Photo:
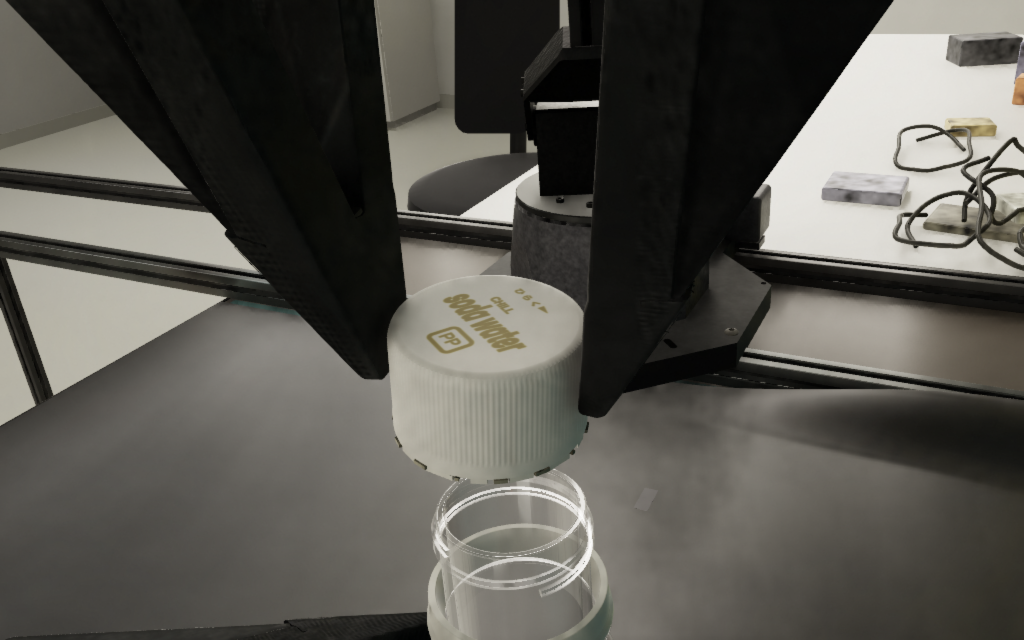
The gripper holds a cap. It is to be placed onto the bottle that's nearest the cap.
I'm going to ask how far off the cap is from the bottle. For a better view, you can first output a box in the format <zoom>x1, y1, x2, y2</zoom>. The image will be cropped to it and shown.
<zoom>270, 190, 720, 640</zoom>
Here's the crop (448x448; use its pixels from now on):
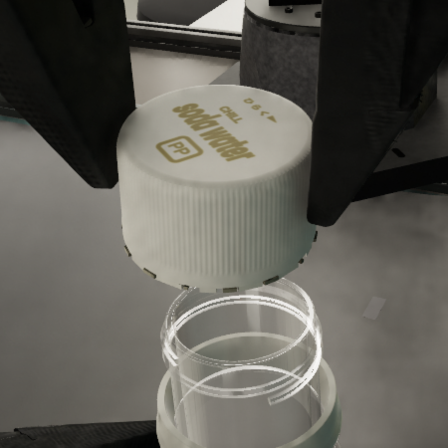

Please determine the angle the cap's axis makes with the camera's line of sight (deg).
52

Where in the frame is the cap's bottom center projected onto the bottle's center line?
(232, 238)

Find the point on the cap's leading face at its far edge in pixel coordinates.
(215, 172)

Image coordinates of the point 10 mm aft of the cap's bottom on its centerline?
(218, 176)

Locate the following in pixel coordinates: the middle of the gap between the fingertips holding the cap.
(210, 201)

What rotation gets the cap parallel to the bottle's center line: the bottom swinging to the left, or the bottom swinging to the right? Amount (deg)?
3° right

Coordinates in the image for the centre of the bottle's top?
(239, 315)

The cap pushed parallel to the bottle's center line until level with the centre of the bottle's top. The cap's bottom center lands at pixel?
(227, 303)

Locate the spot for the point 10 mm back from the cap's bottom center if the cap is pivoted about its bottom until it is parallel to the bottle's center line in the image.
(214, 172)

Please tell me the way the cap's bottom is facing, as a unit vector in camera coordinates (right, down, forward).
[0.00, 0.85, 0.53]

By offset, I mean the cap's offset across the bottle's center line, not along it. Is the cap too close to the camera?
No.

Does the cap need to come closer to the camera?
Yes.

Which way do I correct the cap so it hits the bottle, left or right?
right

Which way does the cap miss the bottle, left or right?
left

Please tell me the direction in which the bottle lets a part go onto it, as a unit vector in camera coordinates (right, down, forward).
[0.07, 0.89, 0.44]

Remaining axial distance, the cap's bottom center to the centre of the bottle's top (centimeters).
1.47 cm

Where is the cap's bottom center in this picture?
(219, 228)

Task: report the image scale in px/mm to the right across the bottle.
6.2

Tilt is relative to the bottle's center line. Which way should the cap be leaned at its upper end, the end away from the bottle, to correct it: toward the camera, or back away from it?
Back away from it

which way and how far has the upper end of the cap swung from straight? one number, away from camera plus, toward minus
-6°
